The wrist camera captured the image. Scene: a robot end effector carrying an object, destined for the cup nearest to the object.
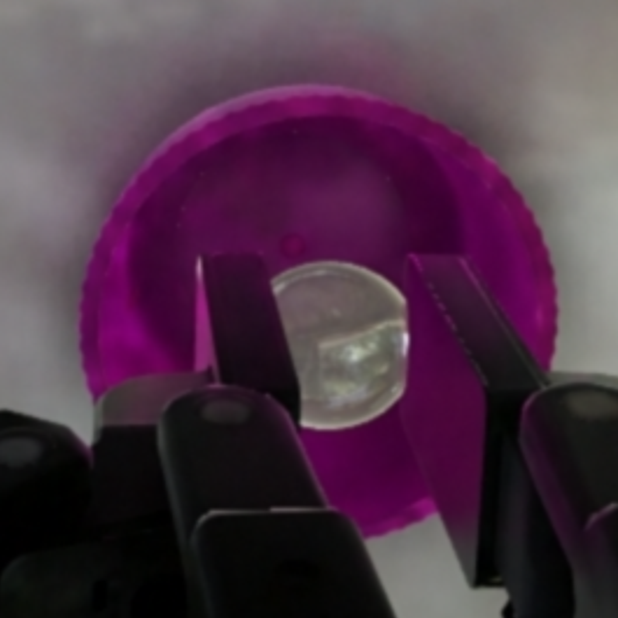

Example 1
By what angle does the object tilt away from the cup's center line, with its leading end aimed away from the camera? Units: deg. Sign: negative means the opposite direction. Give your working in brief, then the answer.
Leading end at [325, 337]
10 mm back along its center line: [338, 374]
If it were straight, that would be at [336, 370]
The difference has a component of 4.8 px away from the camera
At about 8.13 px/mm, that's 4.8 / 8.13 = 0.6 mm
Its rear end leans asin(0.6 / 10) = 3° that way, so its leading end points toward the camera
=> -3
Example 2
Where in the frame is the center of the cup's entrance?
[319, 331]
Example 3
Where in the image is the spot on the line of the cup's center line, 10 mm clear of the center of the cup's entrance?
[329, 363]
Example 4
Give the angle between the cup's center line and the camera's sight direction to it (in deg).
23°
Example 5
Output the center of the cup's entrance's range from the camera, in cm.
18.0 cm
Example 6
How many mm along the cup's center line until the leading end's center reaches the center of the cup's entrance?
3.0 mm
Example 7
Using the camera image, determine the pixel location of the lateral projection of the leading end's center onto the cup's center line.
[322, 340]
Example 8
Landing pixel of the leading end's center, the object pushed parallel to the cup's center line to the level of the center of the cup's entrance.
[321, 327]
